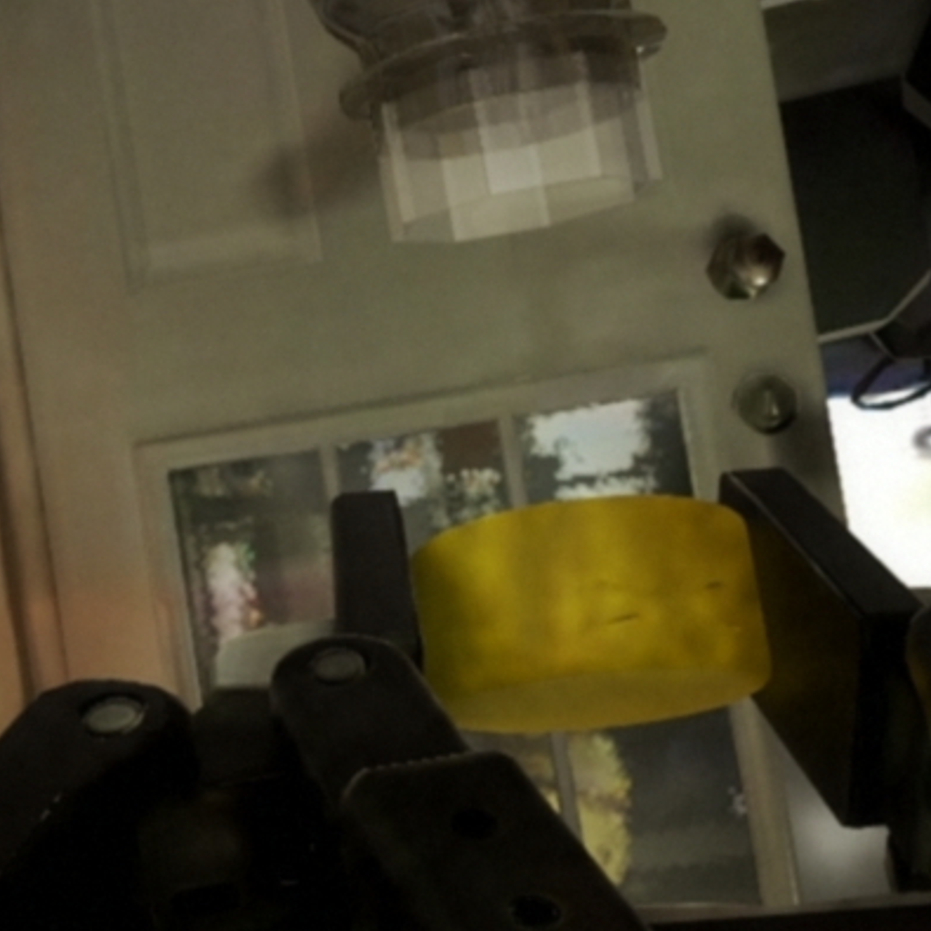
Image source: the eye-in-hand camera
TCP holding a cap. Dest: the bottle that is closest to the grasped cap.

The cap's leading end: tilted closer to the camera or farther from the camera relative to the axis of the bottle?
Farther

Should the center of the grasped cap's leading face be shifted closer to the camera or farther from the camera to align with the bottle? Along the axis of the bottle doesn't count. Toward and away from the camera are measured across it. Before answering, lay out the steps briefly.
Leading end at [573, 547], bottle at [523, 213]
Gap along the axis ≈ 35.7 mm
Pushed straight on, it lands at [517, 210]
Its miss has a component of 3.6 px closer to the camera
Scale that way ≈ 1.53 px/mm
Offset = 3.6 / 1.53 = 2.4 mm
=> Farther

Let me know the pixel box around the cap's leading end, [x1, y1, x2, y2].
[408, 493, 743, 592]

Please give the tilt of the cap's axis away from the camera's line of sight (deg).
74

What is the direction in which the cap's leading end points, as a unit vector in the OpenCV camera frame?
[-0.06, -0.93, 0.36]

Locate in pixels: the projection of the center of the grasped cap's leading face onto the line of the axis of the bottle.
[579, 545]
